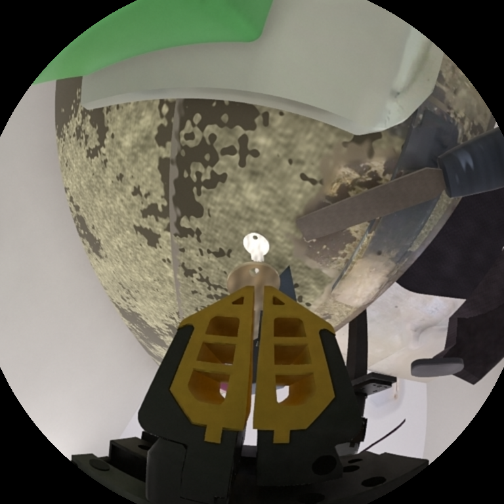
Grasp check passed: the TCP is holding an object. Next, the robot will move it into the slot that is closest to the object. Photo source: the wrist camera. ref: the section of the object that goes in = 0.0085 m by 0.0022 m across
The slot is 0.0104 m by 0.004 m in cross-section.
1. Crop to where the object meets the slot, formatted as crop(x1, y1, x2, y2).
crop(200, 280, 300, 380)
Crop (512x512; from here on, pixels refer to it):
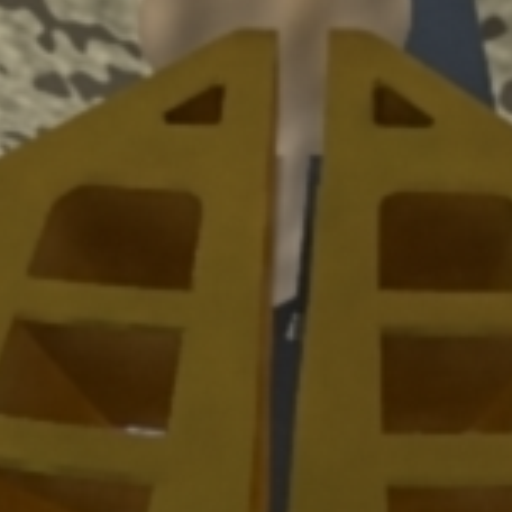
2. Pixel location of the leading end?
(263, 302)
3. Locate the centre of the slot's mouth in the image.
(330, 335)
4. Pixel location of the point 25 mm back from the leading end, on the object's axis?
(268, 183)
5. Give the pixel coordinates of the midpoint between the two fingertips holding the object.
(303, 48)
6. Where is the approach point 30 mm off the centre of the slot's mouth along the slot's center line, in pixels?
(355, 217)
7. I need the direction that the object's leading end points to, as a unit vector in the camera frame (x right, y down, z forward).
[-0.02, 0.84, 0.54]
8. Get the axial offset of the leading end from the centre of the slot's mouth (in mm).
2.1
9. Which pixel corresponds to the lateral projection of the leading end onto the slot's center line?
(331, 329)
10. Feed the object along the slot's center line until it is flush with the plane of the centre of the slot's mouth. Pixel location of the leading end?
(263, 309)
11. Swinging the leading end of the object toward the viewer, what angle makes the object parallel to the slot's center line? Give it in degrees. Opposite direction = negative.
-5
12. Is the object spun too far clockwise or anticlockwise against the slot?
anticlockwise
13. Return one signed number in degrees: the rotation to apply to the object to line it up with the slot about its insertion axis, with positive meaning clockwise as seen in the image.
22
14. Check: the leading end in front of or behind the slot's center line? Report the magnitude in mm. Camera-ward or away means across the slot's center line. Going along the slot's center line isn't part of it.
2.6 mm behind
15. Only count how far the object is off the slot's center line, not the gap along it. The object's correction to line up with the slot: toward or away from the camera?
Toward
